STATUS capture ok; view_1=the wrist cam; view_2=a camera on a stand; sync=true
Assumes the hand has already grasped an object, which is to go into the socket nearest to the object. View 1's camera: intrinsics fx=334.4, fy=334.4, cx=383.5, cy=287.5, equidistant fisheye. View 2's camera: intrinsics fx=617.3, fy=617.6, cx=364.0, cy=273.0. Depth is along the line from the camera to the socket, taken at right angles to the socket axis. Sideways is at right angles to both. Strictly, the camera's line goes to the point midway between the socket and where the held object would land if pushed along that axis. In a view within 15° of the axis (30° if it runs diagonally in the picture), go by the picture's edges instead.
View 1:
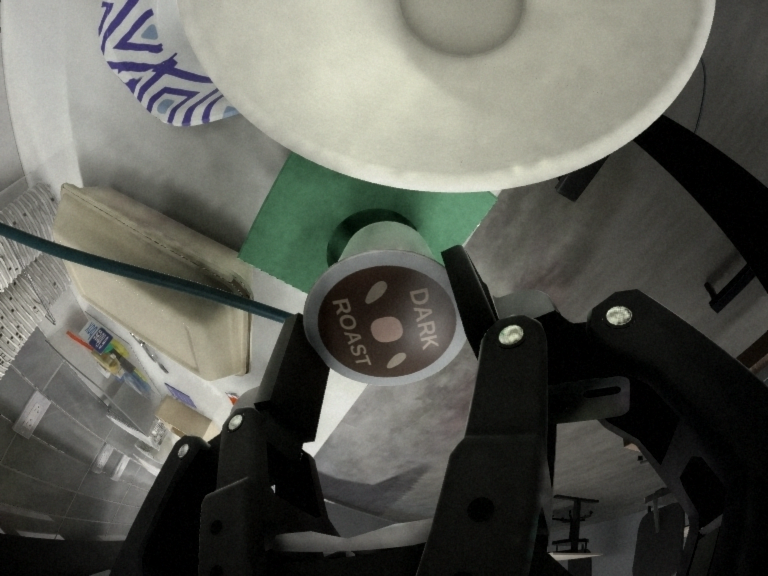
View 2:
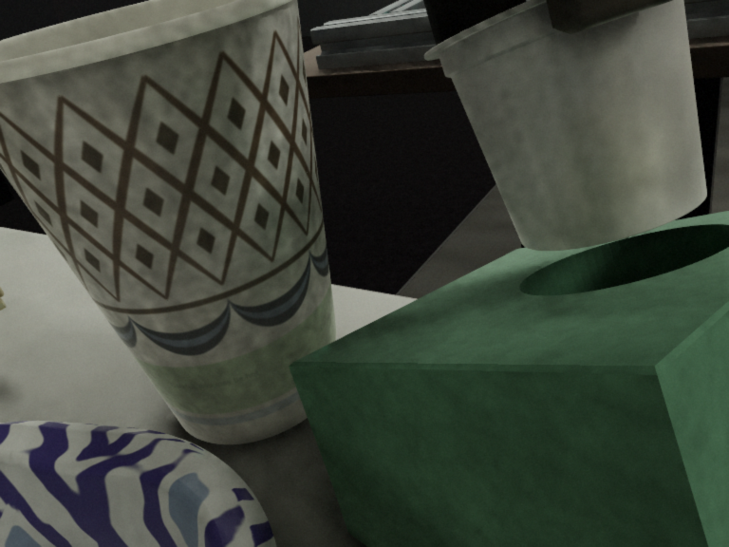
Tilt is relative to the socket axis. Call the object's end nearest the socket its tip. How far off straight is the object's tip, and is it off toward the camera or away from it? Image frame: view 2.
6°, away from the camera
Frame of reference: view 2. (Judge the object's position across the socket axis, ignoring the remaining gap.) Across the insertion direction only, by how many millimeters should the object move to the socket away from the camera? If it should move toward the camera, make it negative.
-4 mm
